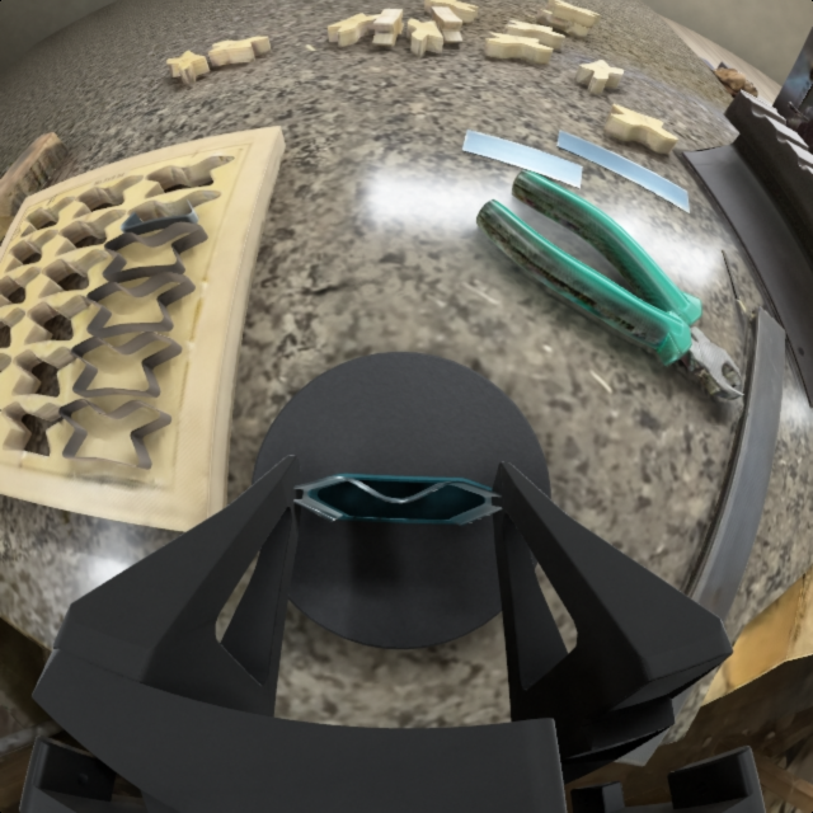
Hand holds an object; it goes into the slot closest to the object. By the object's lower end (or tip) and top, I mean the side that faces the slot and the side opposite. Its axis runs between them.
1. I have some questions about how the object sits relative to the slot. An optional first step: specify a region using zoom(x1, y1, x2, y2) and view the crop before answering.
zoom(220, 330, 550, 660)
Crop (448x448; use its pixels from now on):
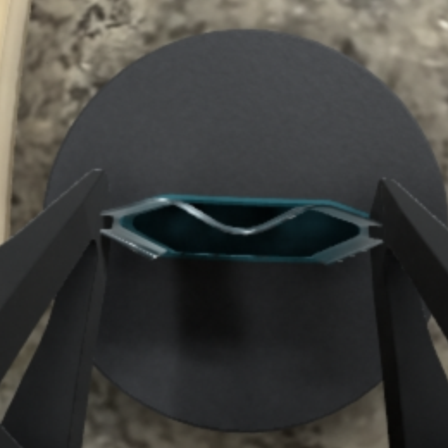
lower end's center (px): x=240, y=230
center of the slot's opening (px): x=246, y=229
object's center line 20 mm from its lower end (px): x=241, y=232
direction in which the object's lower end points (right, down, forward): [-0.03, 0.21, 0.98]
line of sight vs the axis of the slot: 1.5 degrees
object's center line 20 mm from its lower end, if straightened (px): x=240, y=228
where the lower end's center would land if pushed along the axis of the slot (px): x=240, y=230
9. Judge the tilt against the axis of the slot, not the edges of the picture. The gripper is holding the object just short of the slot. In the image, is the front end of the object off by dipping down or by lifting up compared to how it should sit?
up
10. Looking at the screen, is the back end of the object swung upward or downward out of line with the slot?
downward
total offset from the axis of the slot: 1.5 mm
